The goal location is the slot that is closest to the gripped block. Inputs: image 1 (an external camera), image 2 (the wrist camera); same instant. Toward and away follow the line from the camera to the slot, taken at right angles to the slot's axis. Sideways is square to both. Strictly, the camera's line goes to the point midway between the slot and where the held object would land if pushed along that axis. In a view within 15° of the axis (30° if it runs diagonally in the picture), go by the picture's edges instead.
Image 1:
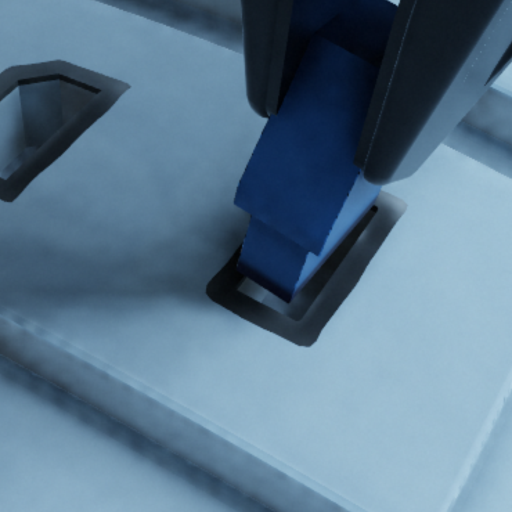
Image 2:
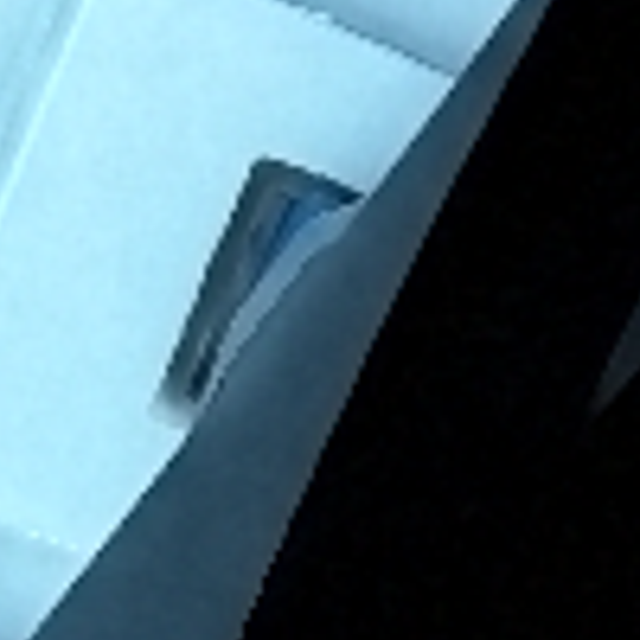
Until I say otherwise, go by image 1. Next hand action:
Swing the gripped block's back end 5° left, pivoting on its leading end. Roll it 3° counterclockwise, as seen from its back end. Then push it straight in.
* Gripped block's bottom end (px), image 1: (308, 234)
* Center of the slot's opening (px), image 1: (310, 245)
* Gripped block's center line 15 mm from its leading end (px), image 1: (346, 130)
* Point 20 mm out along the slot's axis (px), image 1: (343, 99)
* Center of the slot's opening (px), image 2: (265, 308)
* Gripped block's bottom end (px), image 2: (276, 313)
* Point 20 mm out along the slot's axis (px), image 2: (350, 355)
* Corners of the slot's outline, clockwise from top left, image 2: (270, 186), (346, 218), (260, 426), (182, 398)
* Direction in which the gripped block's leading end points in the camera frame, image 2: [-0.27, 0.05, 0.96]
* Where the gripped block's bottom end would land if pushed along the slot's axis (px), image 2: (270, 310)
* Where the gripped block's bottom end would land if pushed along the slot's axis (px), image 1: (306, 243)
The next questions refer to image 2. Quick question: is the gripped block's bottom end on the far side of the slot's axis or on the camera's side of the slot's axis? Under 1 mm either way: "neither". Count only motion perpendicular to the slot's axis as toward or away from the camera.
neither
